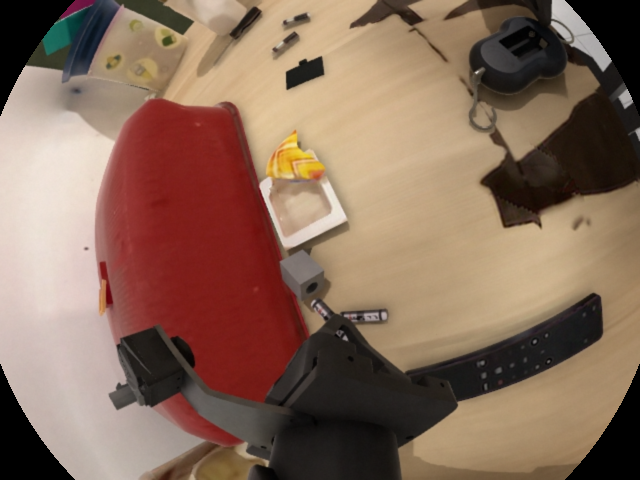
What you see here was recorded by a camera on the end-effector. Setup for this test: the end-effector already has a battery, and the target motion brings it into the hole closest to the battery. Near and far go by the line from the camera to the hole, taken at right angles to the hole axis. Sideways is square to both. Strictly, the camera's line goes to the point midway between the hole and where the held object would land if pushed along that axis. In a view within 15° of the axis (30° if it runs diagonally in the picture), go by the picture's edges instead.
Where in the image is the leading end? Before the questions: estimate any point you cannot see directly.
(314, 300)
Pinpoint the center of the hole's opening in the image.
(312, 287)
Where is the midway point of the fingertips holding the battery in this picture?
(337, 322)
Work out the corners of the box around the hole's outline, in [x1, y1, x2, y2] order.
[306, 282, 317, 293]
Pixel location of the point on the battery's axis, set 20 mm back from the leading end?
(330, 317)
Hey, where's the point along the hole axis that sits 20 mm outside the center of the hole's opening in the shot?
(327, 303)
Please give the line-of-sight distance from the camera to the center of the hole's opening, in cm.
20.0 cm
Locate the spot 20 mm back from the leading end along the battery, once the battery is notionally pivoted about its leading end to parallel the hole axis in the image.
(330, 317)
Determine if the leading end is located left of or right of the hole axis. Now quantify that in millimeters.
Left, 6 mm
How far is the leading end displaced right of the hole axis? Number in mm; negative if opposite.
-6
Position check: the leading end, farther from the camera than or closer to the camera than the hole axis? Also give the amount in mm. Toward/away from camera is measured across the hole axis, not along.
Farther, 2 mm
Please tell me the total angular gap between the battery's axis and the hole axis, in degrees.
0.3°
